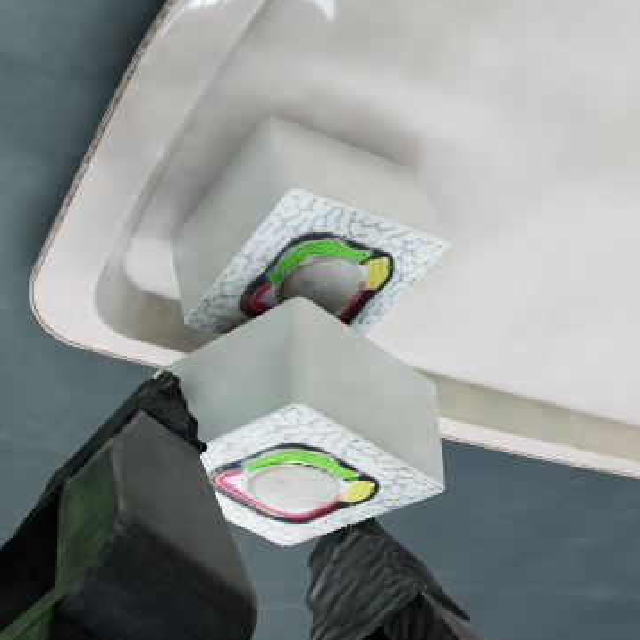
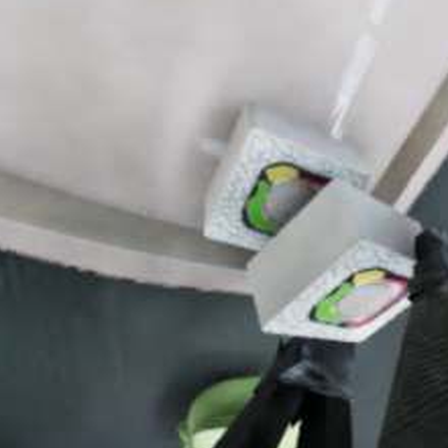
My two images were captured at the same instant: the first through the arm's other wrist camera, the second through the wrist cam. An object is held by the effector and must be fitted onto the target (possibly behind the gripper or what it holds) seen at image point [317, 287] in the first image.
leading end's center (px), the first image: [293, 376]
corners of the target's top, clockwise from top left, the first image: [292, 188], [456, 245], [338, 368], [180, 328]
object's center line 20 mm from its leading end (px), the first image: [291, 478]
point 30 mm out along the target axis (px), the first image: [362, 423]
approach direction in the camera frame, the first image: [-0.18, -0.67, 0.72]
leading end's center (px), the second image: [337, 241]
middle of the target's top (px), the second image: [291, 207]
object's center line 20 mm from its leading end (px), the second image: [360, 298]
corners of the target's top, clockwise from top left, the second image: [252, 126], [375, 178], [320, 268], [201, 238]
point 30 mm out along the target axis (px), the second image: [307, 275]
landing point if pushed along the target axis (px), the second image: [330, 220]
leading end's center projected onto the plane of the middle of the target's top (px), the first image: [280, 330]
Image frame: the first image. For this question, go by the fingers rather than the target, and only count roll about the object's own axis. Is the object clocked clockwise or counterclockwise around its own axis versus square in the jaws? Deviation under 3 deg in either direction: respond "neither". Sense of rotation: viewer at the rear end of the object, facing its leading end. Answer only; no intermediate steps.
clockwise
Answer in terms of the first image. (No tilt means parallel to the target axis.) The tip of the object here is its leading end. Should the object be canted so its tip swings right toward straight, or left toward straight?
Left
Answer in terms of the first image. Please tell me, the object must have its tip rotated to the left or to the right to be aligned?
To the left.
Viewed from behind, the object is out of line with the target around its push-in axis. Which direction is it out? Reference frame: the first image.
Clockwise
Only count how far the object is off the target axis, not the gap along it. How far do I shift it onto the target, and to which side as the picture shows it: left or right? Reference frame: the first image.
9.0 mm to the right
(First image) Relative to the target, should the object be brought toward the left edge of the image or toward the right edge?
It should be brought toward the right edge.
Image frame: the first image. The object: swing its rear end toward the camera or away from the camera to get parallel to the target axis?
toward
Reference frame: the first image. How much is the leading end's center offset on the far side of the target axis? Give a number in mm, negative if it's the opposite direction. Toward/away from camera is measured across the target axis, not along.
9.1
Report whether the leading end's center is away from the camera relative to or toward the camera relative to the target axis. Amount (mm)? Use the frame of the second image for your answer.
away, 8.0 mm
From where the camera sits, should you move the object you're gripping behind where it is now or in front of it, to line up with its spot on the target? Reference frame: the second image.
In front
